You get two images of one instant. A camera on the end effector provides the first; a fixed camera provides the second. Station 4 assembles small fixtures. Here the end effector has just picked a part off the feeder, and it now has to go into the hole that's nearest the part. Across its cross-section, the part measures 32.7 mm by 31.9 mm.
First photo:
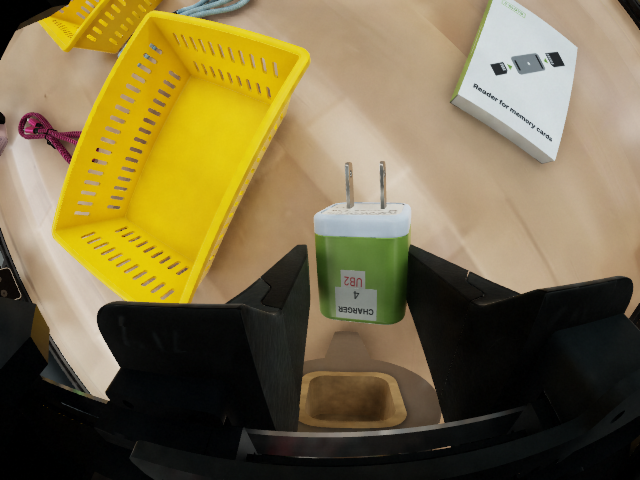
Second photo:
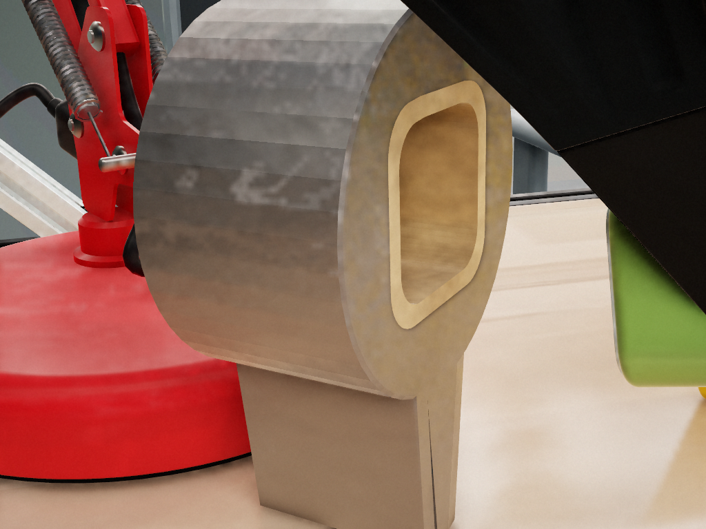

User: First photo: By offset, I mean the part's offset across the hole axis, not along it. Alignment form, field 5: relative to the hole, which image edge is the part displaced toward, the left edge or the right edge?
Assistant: Right edge
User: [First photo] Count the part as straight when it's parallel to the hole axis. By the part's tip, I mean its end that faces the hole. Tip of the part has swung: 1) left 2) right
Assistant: 2
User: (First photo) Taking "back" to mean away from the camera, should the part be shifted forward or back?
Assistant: forward
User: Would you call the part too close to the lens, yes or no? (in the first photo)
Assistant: No
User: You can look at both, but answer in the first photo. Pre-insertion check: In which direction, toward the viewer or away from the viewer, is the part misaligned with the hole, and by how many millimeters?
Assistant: Away from the viewer, 10.3 mm
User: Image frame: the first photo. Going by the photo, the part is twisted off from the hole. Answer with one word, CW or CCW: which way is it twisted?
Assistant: CW
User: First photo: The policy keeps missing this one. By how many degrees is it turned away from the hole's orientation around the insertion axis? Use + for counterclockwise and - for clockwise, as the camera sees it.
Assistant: -16°
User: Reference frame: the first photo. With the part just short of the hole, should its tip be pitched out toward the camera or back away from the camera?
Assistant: Out toward the camera
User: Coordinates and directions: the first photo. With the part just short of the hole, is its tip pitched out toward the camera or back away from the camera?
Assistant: Back away from the camera
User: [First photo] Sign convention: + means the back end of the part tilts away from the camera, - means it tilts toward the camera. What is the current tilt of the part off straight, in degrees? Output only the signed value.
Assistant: -11
